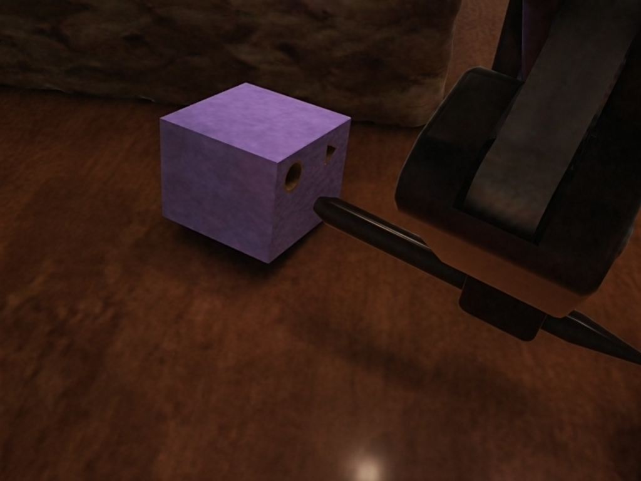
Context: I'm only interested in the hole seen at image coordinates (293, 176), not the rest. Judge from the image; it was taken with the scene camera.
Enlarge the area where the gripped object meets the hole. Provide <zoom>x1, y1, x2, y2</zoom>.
<zoom>180, 40, 420, 280</zoom>
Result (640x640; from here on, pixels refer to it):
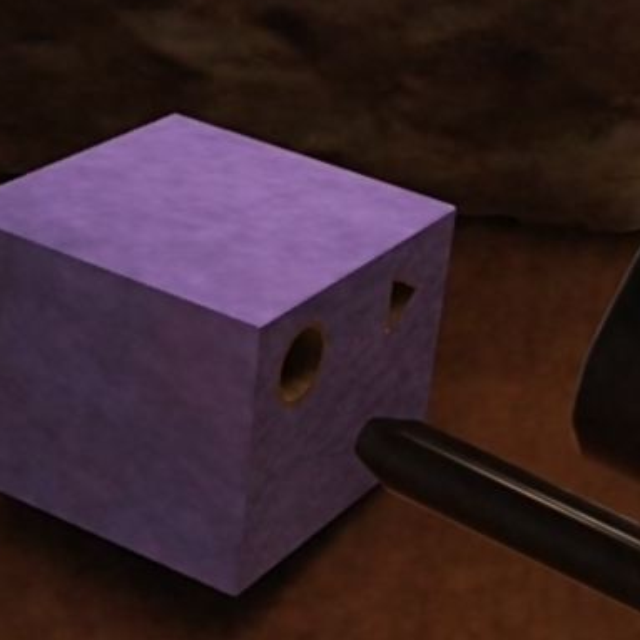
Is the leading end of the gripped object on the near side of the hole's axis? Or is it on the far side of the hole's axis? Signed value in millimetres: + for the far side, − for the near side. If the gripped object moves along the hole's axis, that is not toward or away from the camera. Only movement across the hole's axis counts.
-7.0
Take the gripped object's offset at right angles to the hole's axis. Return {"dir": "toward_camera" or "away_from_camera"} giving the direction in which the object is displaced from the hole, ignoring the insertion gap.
{"dir": "toward_camera"}
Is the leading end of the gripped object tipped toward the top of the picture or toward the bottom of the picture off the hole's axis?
Up
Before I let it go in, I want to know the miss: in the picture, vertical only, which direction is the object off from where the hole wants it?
Down
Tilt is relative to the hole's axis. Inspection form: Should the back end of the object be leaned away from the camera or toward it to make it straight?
The back end should be leaned 2° toward the camera.
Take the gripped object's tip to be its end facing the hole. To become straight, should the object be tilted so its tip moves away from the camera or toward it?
It should be tilted so its tip moves away from the camera.
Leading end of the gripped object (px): (366, 437)
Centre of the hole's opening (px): (301, 364)
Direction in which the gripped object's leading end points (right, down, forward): [-0.84, -0.42, 0.34]
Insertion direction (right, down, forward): [-0.86, -0.36, 0.37]
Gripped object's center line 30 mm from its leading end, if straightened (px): (602, 531)
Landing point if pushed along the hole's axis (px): (261, 395)
